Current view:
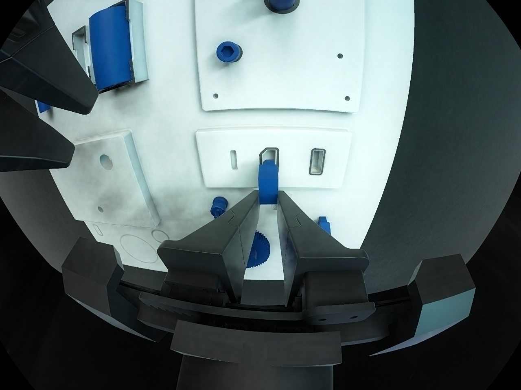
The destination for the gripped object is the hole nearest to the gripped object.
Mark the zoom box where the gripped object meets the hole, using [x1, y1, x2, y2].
[210, 130, 310, 230]
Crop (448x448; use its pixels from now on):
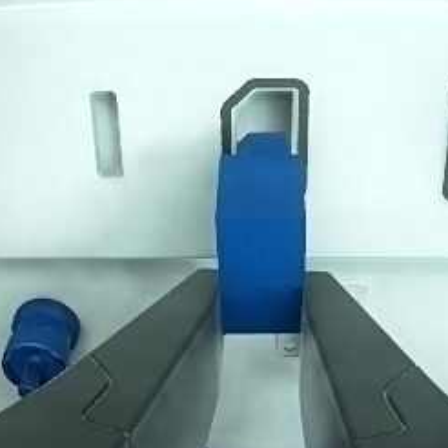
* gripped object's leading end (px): (262, 176)
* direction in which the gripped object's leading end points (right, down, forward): [0.03, -0.65, 0.76]
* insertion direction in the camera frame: [0.04, -0.59, 0.81]
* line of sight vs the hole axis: 27°
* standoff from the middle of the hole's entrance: 9 mm
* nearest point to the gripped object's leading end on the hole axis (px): (264, 166)
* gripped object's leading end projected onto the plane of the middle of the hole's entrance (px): (262, 151)
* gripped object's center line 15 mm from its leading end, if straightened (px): (262, 224)

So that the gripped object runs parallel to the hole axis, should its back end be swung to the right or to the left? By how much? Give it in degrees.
0°

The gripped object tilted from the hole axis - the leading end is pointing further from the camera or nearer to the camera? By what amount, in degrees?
4° nearer

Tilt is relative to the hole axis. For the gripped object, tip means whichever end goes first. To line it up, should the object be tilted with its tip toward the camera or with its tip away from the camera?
Tilt it 4° with its tip away from the camera.

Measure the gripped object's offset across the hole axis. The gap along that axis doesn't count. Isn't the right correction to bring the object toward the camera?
Yes
